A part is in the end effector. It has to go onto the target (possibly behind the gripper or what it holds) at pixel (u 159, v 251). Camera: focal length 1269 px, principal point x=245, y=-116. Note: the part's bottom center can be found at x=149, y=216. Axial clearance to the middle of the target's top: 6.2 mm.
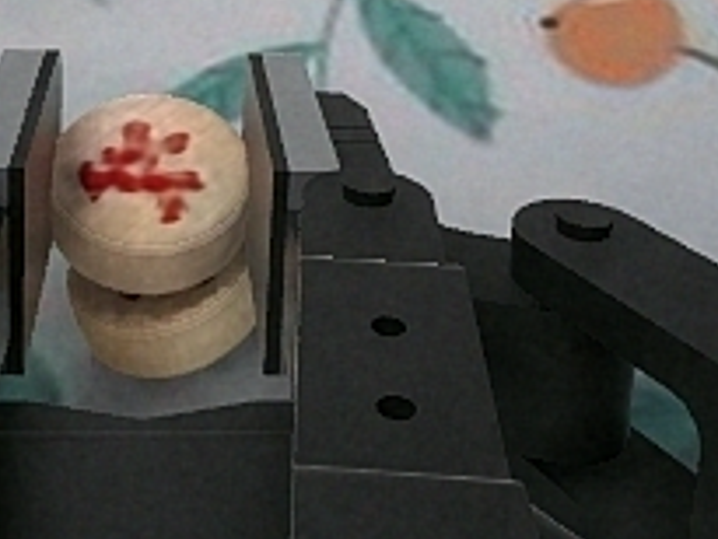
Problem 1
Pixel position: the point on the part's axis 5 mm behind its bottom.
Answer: x=150, y=188

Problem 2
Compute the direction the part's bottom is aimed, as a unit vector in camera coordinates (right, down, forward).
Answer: [-0.06, 0.81, 0.58]

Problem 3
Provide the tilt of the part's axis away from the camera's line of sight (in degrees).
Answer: 40

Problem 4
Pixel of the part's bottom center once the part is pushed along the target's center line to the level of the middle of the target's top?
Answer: x=161, y=252

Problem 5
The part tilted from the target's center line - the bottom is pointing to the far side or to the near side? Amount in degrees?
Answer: 11° to the far side

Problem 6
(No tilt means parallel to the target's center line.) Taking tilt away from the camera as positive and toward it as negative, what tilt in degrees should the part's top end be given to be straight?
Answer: +11°

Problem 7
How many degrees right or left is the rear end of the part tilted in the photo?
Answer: 12° right.

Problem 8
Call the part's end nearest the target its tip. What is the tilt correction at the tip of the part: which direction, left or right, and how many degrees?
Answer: Right, 12°
